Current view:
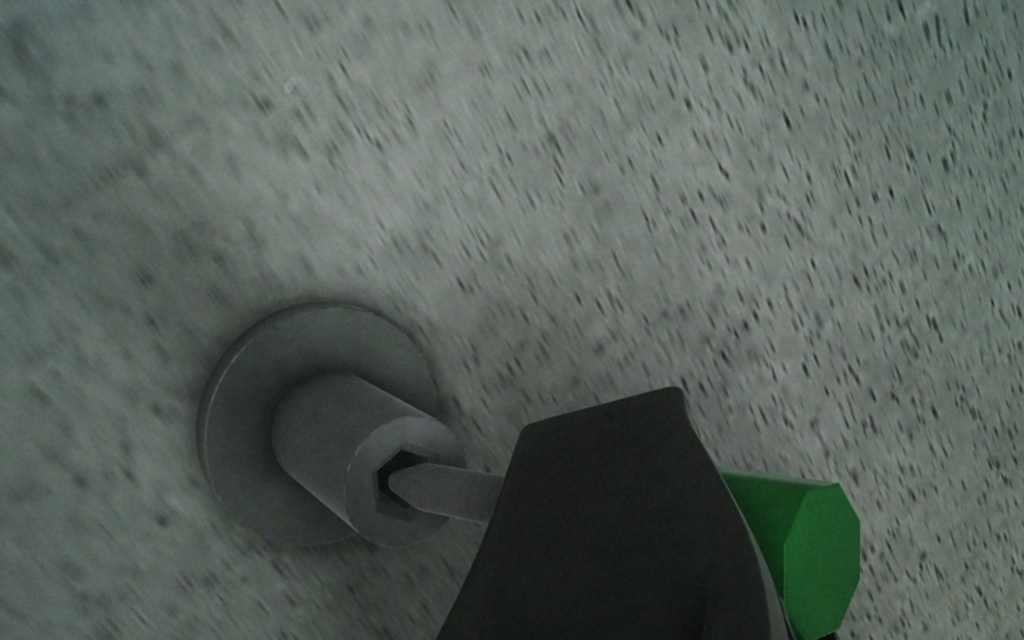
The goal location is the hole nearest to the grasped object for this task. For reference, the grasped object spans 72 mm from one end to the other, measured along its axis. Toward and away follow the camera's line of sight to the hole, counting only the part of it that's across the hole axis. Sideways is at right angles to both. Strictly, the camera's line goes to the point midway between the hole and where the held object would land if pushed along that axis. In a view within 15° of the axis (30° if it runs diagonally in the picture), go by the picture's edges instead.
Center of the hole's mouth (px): (408, 482)
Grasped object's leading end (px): (395, 480)
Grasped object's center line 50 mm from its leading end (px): (658, 530)
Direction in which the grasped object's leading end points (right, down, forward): [-0.71, -0.01, 0.71]
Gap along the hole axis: 6.1 mm
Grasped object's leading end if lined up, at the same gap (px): (425, 494)
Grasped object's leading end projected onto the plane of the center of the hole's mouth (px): (378, 469)
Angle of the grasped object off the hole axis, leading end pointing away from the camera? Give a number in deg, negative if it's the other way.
-6
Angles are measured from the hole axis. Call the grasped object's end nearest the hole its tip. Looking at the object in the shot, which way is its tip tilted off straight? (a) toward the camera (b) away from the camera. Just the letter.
a
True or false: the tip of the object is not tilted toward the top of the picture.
True
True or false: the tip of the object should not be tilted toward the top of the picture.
False
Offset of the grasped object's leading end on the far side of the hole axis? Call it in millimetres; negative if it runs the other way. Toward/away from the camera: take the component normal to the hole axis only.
-5.9
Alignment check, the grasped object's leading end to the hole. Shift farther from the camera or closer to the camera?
Farther
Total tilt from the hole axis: 16°
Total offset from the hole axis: 6.0 mm
